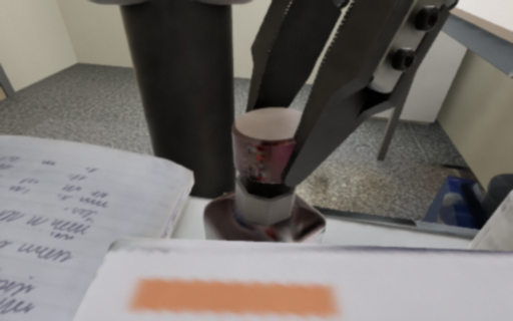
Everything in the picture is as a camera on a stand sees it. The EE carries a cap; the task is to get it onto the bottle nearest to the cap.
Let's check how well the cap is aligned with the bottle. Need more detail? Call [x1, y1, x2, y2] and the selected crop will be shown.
[210, 80, 360, 230]
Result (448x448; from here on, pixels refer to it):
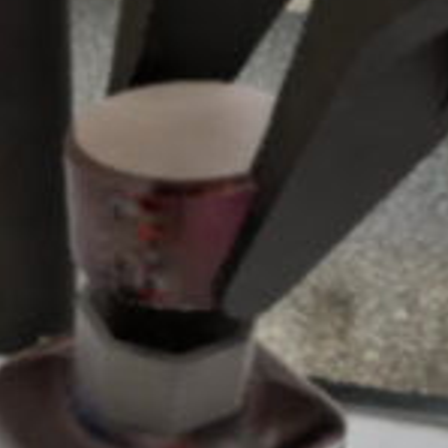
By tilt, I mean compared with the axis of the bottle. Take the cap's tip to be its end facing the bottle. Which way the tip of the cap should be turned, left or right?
It should be turned to the left.
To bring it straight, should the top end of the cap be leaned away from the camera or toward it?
Lean it 5 degrees toward the camera.
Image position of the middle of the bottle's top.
(168, 297)
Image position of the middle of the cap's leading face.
(189, 243)
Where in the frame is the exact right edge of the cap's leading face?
(308, 245)
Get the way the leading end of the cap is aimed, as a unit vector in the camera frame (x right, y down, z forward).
[0.03, 0.85, 0.53]
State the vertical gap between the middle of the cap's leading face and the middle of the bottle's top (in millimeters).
7.1
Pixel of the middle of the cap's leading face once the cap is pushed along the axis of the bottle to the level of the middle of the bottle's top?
(185, 289)
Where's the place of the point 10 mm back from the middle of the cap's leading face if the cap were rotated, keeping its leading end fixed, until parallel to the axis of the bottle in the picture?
(194, 170)
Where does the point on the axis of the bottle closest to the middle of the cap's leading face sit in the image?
(171, 250)
